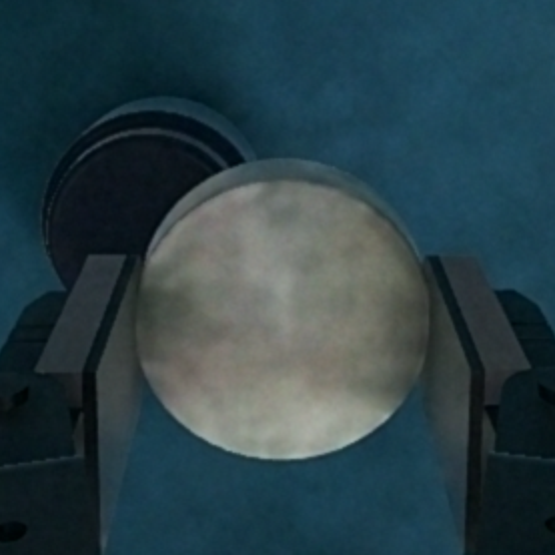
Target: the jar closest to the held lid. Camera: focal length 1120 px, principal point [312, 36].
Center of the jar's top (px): [146, 235]
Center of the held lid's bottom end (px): [283, 292]
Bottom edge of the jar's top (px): [147, 333]
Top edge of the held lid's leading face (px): [282, 156]
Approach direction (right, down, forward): [-0.04, -0.07, 1.00]
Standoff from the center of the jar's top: 35 mm
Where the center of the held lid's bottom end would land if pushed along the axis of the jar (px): [280, 233]
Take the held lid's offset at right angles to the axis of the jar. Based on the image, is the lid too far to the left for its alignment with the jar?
No
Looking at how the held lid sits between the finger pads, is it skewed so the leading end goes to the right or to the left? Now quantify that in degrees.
0°
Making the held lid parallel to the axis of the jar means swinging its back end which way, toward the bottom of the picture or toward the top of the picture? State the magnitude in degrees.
Up, 6°
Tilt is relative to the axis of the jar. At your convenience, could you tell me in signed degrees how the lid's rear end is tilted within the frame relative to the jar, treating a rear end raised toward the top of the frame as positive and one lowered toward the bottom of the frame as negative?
-6°
